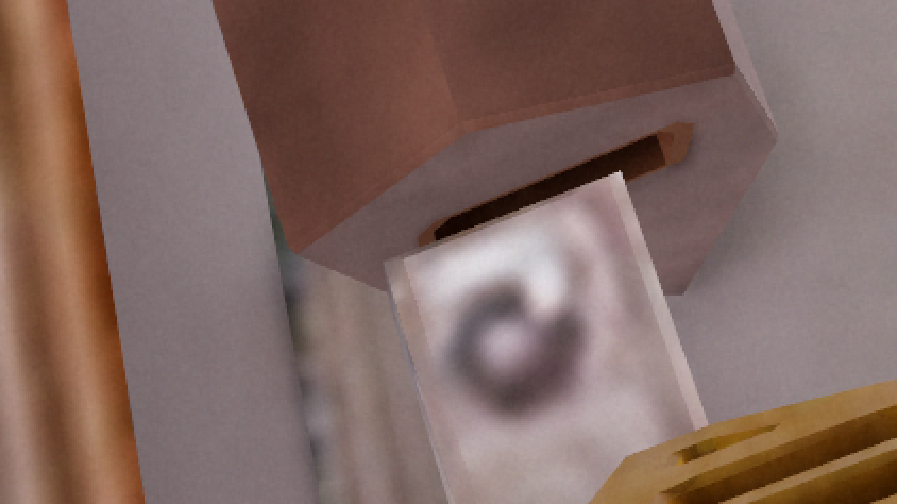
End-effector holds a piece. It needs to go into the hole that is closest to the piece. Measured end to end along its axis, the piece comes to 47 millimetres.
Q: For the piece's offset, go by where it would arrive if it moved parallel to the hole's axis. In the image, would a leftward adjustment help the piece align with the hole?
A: No

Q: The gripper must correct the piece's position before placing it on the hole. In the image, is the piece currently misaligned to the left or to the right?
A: To the left

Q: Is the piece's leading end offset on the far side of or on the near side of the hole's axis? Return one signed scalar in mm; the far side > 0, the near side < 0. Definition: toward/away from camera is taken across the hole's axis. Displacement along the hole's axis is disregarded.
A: -10.7

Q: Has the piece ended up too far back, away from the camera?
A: No

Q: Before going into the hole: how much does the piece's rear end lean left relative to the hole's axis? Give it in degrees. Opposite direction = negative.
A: 1

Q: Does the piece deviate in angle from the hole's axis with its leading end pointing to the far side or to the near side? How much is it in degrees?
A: Far side, 4°

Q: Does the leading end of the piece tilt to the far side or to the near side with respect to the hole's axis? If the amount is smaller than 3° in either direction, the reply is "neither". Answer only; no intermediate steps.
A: Far side

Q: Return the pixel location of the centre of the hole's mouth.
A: [549, 195]

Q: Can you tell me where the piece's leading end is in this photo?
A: [494, 225]

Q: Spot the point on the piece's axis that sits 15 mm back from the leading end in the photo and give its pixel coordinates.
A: [572, 465]

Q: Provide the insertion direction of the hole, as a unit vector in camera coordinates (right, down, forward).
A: [-0.33, -0.92, 0.20]

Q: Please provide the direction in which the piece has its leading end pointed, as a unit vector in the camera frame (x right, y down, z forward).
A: [-0.31, -0.91, 0.27]

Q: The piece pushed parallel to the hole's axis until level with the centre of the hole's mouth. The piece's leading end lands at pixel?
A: [474, 164]

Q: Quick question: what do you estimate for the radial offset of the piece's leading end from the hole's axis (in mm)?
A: 11.4 mm

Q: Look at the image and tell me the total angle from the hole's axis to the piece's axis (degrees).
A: 4°
